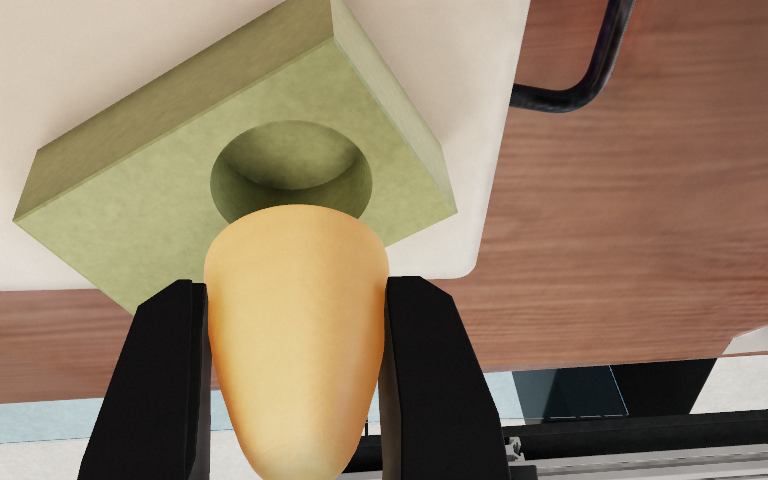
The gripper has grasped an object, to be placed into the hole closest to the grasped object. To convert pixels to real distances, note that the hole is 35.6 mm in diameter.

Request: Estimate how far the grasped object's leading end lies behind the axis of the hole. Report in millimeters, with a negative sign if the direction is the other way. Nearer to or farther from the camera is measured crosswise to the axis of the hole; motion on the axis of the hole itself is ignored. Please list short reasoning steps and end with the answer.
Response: Leading end at (298, 267), hole at (292, 187)
Gap along the axis ≈ 29.1 mm
Pushed straight in, it lands at (295, 171)
Its miss has a component of 15.4 px toward the viewer
Scale that way ≈ 3.57 px/mm
Offset = 15.4 / 3.57 = 4.3 mm
Answer: -4.3

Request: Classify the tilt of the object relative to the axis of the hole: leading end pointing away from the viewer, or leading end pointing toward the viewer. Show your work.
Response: Leading end at (298, 267)
30 mm back along its center line: (300, 404)
If it were straight, that would be at (301, 398)
The difference has a component of 6.2 px away from the viewer
At about 3.6 px/mm, that's 6.2 / 3.6 = 1.7 mm
Its back end leans asin(1.7 / 30) = 3° that way, so its leading end points toward the viewer
Answer: Toward

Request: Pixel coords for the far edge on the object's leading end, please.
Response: (299, 323)

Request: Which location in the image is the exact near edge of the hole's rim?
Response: (290, 120)

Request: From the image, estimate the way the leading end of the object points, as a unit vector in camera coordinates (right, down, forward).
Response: [-0.09, -0.73, 0.68]
